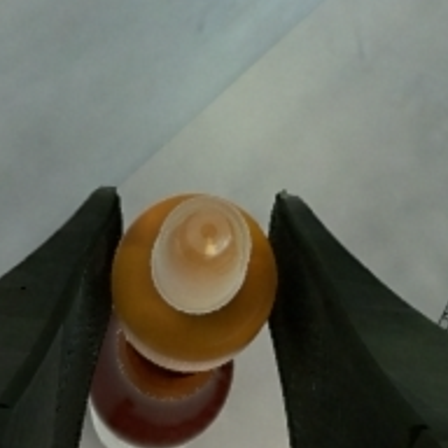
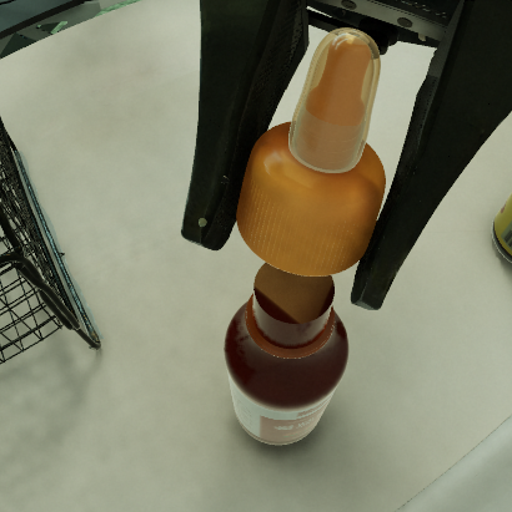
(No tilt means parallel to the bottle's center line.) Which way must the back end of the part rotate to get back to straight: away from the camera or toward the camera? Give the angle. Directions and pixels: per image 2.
Toward the camera, 7°

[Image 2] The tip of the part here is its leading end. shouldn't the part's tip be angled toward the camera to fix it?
no

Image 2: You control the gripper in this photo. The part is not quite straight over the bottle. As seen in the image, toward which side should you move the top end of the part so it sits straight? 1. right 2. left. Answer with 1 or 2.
2
